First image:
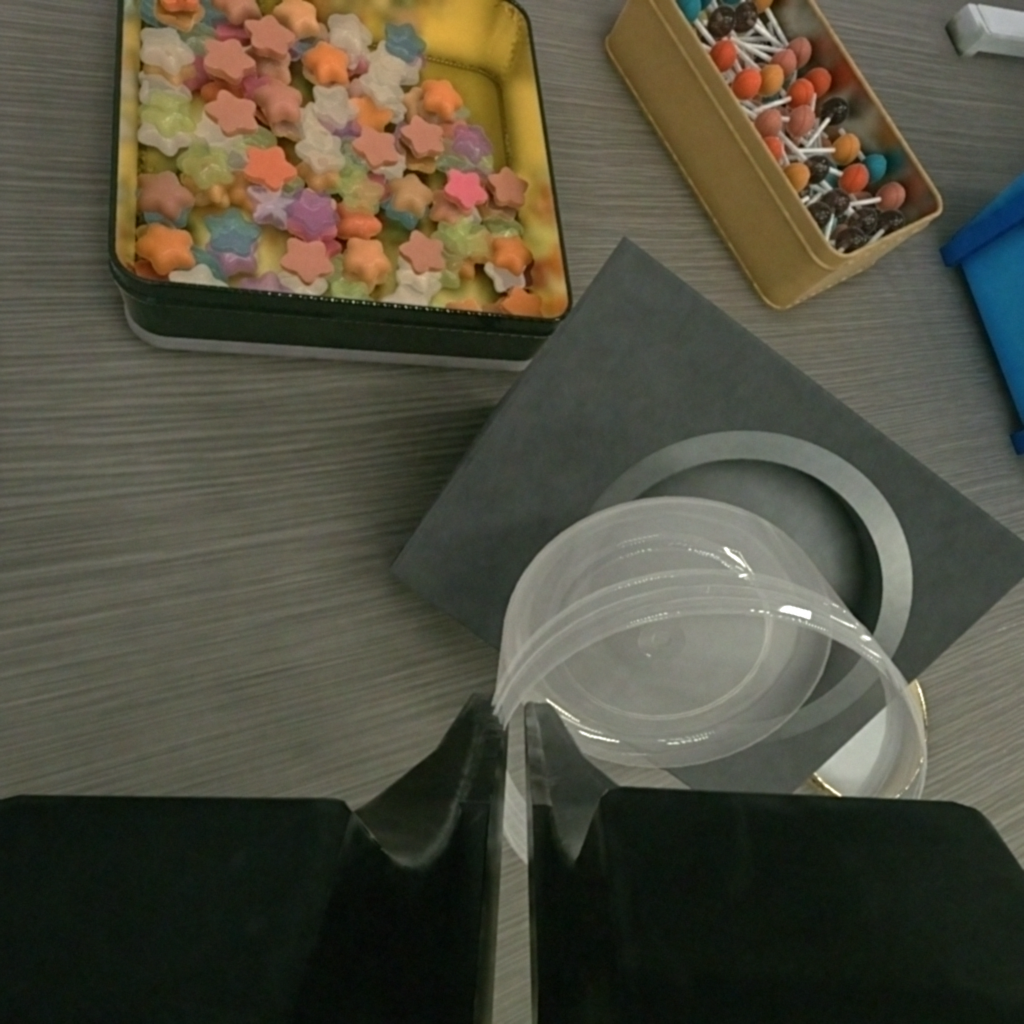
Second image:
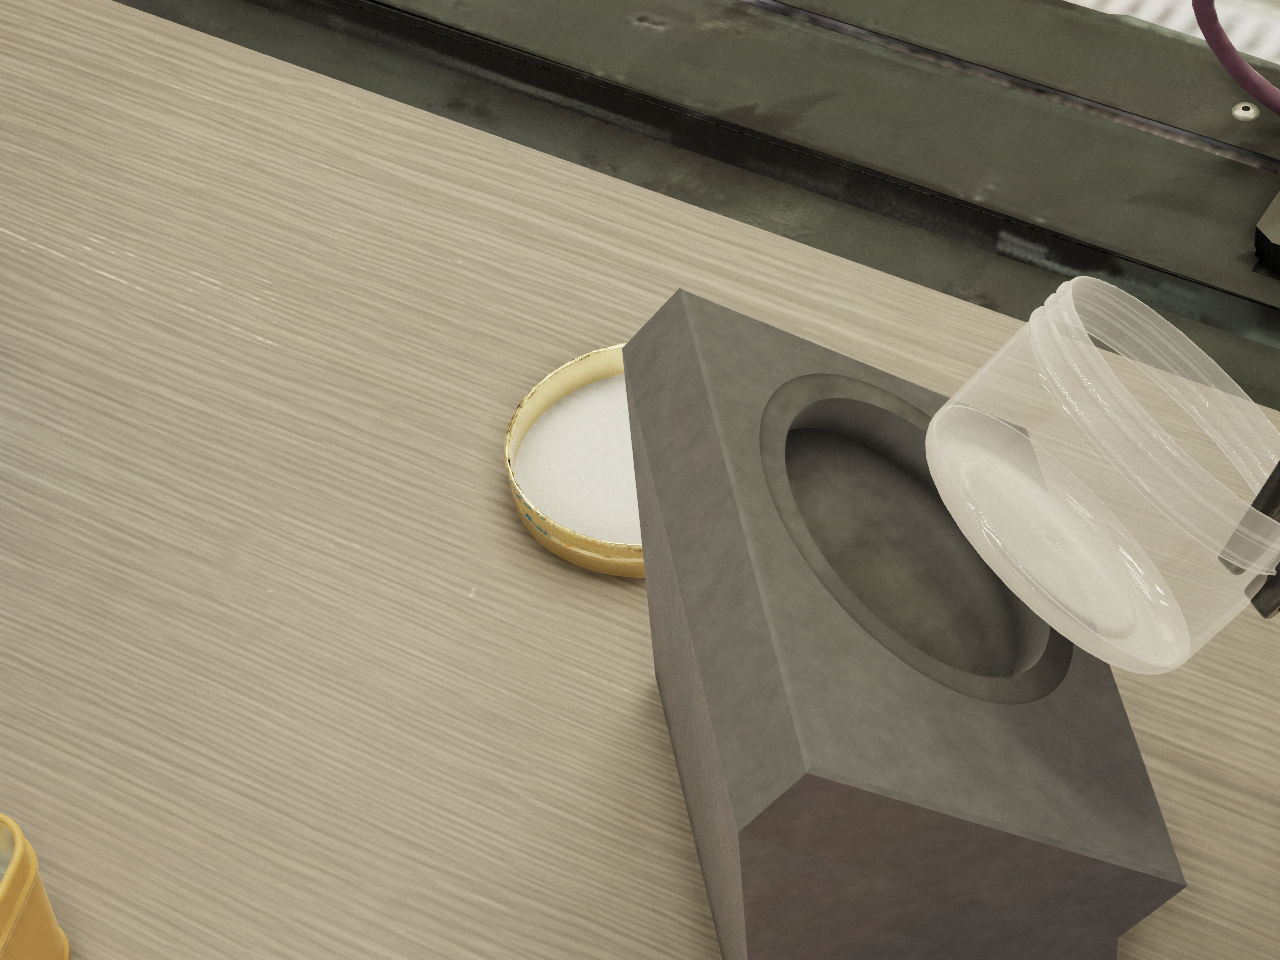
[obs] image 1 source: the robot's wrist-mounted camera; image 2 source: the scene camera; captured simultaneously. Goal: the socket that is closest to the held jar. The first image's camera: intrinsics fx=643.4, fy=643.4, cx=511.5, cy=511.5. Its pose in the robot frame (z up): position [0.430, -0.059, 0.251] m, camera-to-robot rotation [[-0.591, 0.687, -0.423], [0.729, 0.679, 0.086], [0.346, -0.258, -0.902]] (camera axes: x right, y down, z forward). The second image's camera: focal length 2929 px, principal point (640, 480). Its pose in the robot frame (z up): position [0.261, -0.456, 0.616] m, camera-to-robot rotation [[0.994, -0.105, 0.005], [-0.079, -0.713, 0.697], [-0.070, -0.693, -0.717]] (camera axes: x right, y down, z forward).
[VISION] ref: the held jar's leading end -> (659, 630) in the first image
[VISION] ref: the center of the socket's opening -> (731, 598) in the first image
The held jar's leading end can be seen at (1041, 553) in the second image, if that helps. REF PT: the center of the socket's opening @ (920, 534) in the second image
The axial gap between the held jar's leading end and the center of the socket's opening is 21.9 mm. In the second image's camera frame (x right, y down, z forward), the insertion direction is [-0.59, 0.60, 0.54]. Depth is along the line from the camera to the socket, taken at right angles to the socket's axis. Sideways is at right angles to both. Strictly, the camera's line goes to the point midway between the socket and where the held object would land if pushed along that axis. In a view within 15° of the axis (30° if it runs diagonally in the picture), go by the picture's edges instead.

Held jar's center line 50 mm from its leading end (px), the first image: (698, 781)
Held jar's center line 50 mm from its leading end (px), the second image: (1193, 409)
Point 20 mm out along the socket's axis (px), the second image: (974, 484)
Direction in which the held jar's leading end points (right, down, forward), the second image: [-0.64, 0.67, 0.38]
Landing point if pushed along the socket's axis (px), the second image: (980, 606)
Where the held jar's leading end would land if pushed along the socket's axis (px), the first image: (652, 598)
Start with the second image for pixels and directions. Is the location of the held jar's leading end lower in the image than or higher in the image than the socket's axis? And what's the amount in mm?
Lower, 22.6 mm
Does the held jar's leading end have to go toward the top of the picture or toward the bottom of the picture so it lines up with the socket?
Up
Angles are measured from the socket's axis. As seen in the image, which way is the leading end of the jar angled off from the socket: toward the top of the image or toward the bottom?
bottom
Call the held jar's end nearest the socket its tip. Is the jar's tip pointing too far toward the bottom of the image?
Yes
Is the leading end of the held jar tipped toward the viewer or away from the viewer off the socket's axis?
Toward
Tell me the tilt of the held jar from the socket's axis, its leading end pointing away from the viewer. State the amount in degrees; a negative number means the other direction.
-10.3
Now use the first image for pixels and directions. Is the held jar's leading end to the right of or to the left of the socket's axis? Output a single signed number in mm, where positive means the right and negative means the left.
-21.2
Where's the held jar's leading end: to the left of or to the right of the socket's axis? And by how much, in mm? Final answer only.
Left, 21.2 mm
